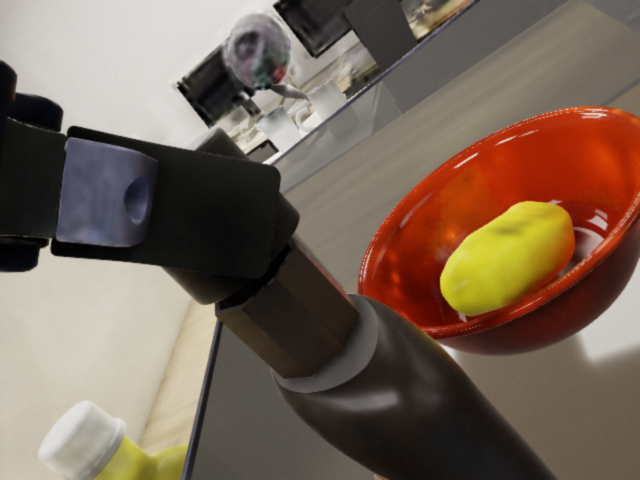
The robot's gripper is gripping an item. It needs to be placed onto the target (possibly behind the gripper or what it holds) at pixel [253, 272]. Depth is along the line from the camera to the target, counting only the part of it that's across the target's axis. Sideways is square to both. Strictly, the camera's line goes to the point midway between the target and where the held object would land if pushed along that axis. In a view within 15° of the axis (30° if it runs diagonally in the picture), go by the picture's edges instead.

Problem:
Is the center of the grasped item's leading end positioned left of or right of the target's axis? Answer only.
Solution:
Right
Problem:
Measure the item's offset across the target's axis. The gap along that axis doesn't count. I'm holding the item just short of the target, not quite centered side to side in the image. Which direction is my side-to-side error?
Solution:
Rightward.
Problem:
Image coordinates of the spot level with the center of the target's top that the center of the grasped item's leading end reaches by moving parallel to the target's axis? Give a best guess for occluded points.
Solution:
[256, 264]
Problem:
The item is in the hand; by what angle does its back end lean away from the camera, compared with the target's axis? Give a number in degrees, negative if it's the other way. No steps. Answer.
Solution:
1
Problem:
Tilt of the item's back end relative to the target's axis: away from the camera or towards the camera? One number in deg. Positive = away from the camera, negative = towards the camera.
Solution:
1
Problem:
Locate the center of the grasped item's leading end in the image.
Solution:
[248, 256]
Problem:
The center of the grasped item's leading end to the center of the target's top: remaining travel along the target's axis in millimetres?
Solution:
2.6 mm
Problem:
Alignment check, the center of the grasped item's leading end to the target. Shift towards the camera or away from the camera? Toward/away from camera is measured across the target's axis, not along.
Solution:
Towards
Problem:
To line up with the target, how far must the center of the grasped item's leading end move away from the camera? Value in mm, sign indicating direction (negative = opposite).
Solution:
-2.7
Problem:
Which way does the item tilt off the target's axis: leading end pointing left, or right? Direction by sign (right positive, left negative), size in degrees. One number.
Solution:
-2
